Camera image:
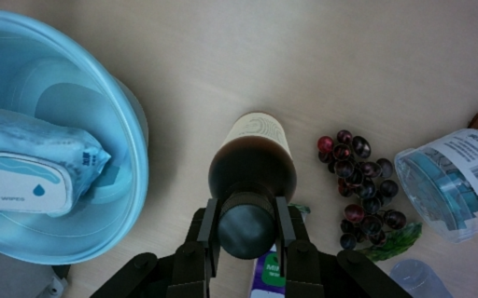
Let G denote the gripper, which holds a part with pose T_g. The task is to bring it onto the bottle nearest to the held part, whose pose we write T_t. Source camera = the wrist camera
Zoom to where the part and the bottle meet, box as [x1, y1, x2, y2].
[190, 160, 300, 270]
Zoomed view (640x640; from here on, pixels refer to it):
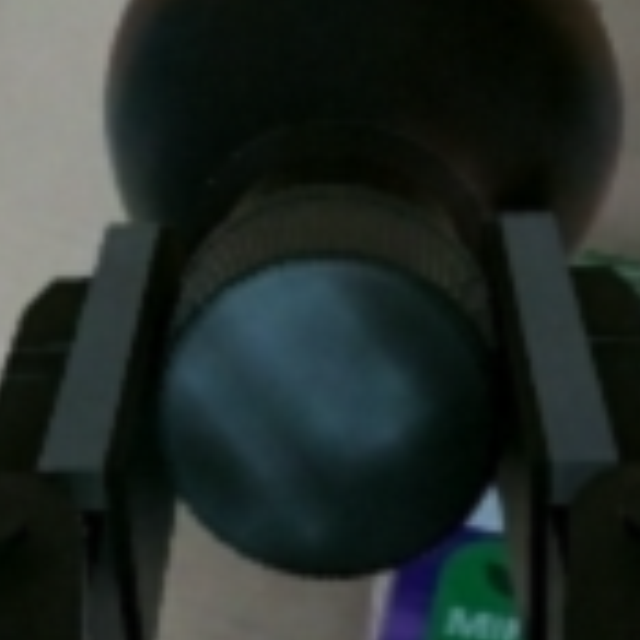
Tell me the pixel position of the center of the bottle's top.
(341, 264)
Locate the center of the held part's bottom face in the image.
(333, 338)
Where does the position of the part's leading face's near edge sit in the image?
(351, 184)
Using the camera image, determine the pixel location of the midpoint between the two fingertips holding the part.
(332, 335)
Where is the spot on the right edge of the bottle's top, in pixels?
(497, 285)
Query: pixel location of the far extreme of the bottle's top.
(324, 395)
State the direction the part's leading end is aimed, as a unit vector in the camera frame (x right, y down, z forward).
[0.05, -0.15, 0.99]
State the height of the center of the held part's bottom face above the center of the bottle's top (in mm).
13.5 mm
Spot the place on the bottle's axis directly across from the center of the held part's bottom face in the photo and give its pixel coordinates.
(331, 336)
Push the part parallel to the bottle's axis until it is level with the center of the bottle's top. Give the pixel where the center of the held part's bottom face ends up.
(342, 265)
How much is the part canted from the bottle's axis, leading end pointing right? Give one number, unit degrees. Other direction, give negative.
-2
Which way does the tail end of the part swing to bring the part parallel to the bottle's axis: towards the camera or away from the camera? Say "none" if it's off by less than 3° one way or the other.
Away
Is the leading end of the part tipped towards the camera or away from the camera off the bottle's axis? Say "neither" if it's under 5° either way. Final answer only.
Away
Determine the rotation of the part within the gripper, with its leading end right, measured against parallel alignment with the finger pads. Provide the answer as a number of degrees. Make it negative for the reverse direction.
0
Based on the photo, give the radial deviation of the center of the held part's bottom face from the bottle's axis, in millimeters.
0.2 mm
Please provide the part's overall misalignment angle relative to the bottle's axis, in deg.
9°
